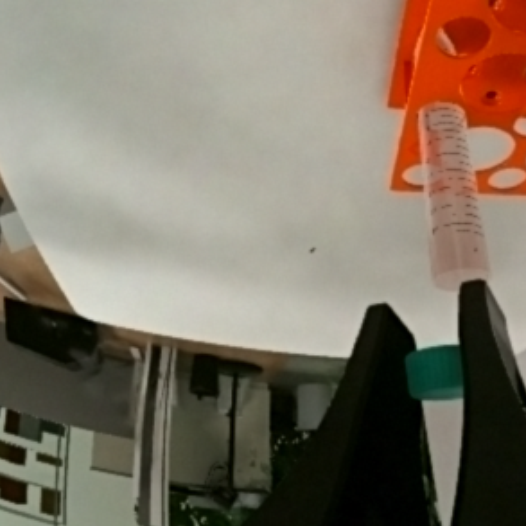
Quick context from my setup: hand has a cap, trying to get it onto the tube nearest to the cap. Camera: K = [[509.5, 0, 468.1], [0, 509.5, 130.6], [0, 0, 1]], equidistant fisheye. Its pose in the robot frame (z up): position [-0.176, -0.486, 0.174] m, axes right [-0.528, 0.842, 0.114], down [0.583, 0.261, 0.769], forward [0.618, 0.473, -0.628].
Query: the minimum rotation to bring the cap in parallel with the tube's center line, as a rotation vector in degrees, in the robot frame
[-1, 1, 0]
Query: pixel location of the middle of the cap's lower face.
[445, 355]
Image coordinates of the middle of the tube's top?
[462, 281]
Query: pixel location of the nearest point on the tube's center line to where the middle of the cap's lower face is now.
[470, 353]
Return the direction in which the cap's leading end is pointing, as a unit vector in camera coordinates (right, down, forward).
[-0.12, -0.76, 0.64]
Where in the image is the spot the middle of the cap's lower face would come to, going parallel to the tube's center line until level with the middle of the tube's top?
[437, 282]
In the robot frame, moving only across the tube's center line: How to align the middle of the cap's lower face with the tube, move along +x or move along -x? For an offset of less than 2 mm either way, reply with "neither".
-x
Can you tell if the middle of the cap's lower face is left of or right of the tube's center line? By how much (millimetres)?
6.8 mm left
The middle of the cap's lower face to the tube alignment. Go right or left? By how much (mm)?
6.8 mm right
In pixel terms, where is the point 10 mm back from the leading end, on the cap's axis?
[448, 391]
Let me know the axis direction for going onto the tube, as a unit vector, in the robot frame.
[0.00, 0.00, -1.00]
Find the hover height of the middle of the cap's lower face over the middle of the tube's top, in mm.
21.4
